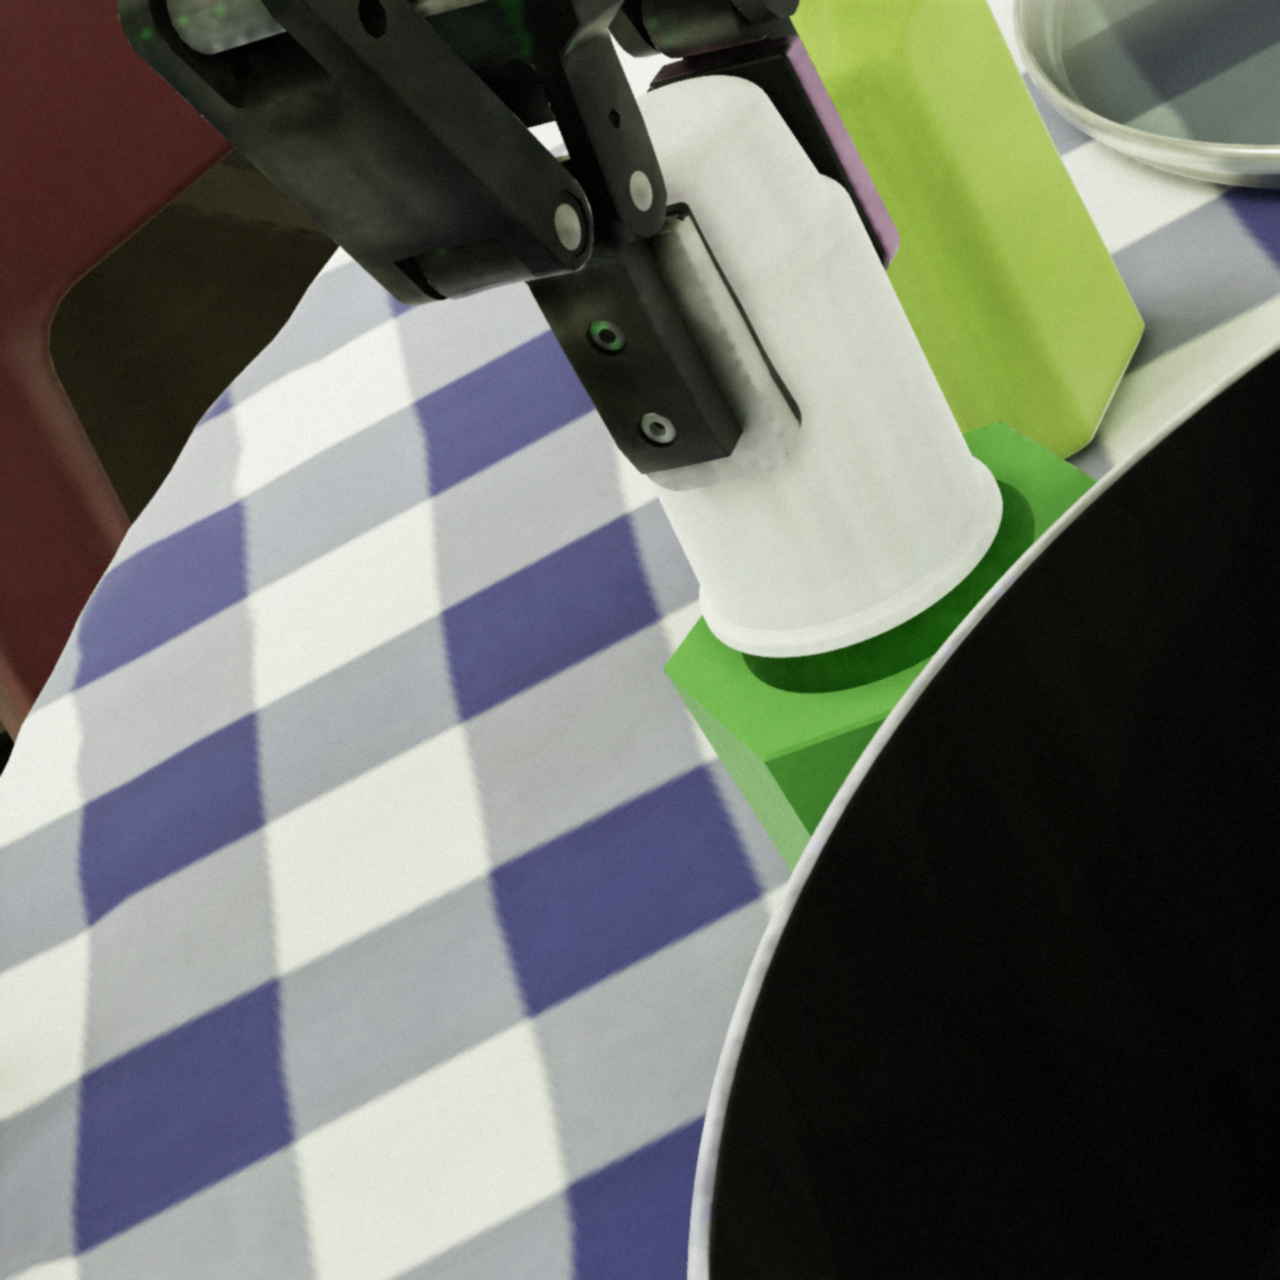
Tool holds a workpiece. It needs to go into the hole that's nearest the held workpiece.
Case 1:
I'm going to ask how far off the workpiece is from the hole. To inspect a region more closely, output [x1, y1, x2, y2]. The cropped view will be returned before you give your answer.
[440, 0, 1230, 790]
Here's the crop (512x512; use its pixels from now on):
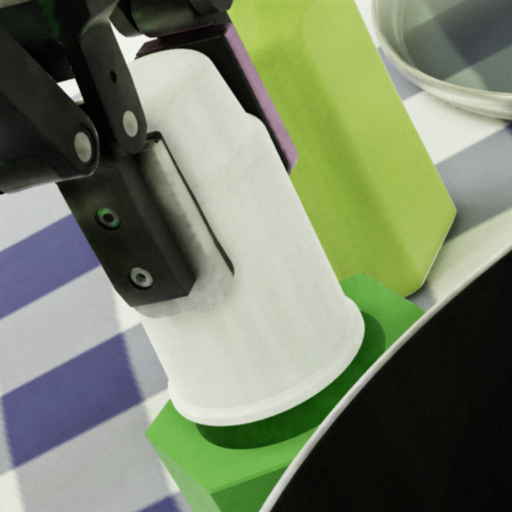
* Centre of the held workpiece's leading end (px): (267,360)
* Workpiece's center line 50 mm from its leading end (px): (175,167)
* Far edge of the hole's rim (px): (262,331)
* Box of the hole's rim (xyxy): [194, 308, 385, 449]
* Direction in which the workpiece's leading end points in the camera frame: [0.40, 0.77, 0.50]
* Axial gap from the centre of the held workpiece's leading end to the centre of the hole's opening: 0.61 cm
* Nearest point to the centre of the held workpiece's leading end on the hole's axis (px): (276,355)
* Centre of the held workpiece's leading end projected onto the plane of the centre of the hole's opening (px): (279,381)
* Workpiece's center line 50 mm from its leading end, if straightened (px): (160,176)

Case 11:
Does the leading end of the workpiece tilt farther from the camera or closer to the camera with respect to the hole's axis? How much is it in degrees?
0 degrees

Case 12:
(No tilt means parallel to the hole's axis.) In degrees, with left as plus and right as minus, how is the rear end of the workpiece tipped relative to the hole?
-4°

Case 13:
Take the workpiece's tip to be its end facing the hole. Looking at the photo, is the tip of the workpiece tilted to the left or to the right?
To the left.
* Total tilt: 4 degrees
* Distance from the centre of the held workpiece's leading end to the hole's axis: 0.22 cm
